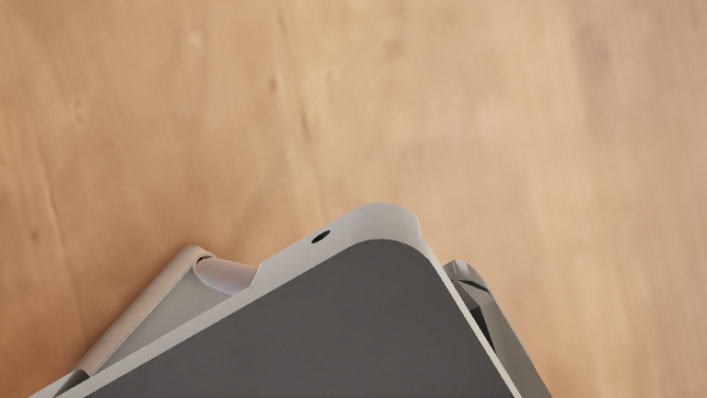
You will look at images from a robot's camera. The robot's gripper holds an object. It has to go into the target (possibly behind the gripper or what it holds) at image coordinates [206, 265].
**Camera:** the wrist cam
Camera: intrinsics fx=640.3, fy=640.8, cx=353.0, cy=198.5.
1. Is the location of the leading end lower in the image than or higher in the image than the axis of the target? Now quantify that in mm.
1 mm lower
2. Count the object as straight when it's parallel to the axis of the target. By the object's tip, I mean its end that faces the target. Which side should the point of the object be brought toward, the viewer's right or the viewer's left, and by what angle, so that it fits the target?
The viewer's right, 2.0°
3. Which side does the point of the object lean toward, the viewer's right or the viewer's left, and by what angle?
The viewer's left, 2.0°
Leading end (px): (205, 269)
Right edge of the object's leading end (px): (216, 269)
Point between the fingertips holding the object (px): (380, 320)
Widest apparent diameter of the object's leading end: 22 px
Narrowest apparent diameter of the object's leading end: 21 px
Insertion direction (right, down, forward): [-0.38, 0.02, 0.92]
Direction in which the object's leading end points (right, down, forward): [-0.41, 0.03, 0.91]
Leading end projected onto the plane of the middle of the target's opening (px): (200, 266)
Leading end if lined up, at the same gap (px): (212, 268)
